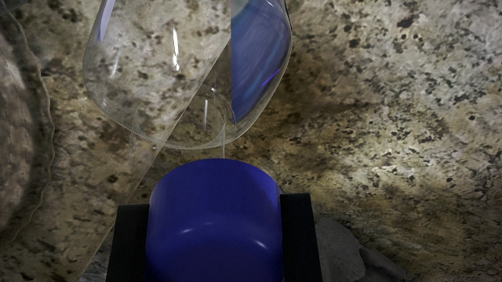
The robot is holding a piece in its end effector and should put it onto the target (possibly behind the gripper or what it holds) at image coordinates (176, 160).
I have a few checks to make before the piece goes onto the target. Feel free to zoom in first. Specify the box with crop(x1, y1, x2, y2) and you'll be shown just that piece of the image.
crop(100, 2, 380, 282)
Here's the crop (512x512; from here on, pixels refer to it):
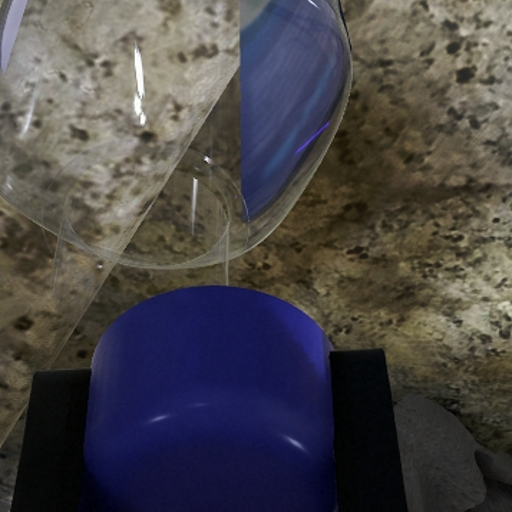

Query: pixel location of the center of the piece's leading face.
(215, 376)

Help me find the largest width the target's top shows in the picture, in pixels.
179

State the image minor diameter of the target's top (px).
132

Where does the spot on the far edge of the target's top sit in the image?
(137, 351)

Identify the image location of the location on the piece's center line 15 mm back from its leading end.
(213, 469)

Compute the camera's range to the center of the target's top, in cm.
15.7 cm

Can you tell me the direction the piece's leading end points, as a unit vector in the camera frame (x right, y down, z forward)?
[-0.03, -0.63, 0.77]

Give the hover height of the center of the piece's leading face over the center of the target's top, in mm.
20.8

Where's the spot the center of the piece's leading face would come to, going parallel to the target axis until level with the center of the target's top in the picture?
(217, 268)

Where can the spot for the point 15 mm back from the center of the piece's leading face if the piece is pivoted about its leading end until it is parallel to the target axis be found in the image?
(213, 470)

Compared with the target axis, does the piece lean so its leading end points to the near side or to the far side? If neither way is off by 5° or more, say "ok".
ok

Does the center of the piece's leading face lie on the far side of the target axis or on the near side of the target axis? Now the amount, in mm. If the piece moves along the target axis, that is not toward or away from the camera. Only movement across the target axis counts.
4.7 mm to the near side

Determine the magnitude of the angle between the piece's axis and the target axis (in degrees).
1
